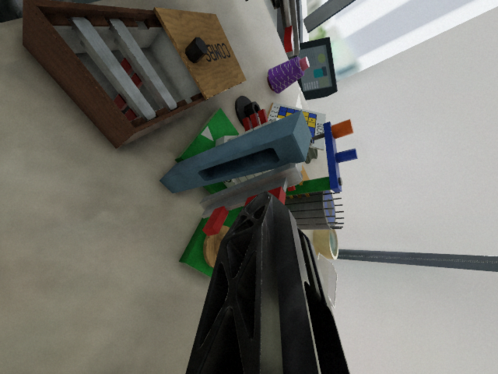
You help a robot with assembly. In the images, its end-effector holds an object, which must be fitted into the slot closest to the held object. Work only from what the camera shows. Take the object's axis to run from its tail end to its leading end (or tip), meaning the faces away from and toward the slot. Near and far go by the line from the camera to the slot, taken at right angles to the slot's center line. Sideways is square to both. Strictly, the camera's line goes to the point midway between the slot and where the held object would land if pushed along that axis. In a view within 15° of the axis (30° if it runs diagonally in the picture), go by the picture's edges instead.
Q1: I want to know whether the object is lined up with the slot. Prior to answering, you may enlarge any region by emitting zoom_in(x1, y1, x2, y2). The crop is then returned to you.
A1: zoom_in(160, 30, 430, 300)
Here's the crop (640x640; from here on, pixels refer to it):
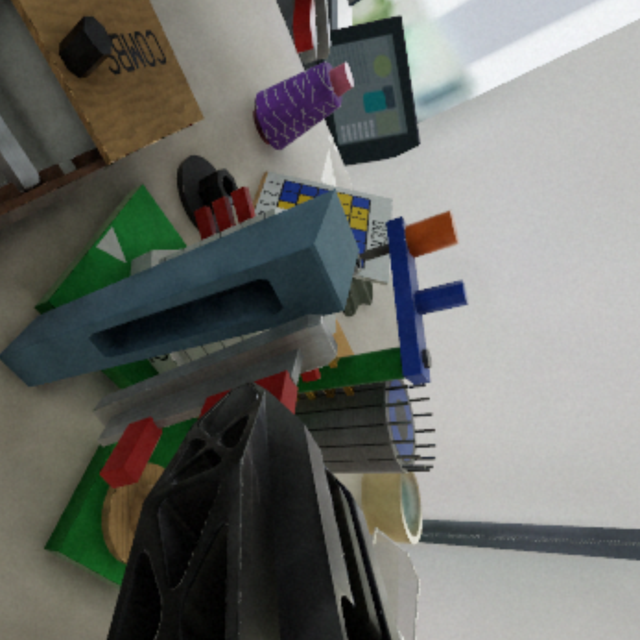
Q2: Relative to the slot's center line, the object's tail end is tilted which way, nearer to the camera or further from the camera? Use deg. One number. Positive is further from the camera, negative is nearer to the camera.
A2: -12
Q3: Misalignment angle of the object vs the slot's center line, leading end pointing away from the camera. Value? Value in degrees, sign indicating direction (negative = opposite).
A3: +12
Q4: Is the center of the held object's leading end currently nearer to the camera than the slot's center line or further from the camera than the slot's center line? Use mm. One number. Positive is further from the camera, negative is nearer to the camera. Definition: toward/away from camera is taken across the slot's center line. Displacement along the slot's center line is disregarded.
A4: -8.9
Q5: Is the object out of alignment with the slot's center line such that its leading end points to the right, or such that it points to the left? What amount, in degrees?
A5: 1° left
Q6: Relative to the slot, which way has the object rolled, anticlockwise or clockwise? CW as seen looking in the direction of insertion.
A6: Anticlockwise
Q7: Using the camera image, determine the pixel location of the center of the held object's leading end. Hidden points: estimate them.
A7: (201, 376)
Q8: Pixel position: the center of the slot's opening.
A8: (170, 325)
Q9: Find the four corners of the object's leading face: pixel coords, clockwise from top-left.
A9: (97, 398), (320, 308), (339, 346), (118, 423)
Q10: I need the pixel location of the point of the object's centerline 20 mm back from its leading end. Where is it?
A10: (180, 421)
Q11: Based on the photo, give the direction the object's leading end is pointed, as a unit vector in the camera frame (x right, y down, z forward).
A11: [0.25, -0.59, 0.77]
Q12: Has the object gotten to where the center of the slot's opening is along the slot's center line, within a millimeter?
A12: No
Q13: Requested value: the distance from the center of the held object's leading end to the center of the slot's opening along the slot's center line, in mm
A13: 19.4
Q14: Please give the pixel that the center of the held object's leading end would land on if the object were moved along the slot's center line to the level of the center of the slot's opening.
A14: (222, 335)
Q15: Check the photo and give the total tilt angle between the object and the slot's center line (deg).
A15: 12
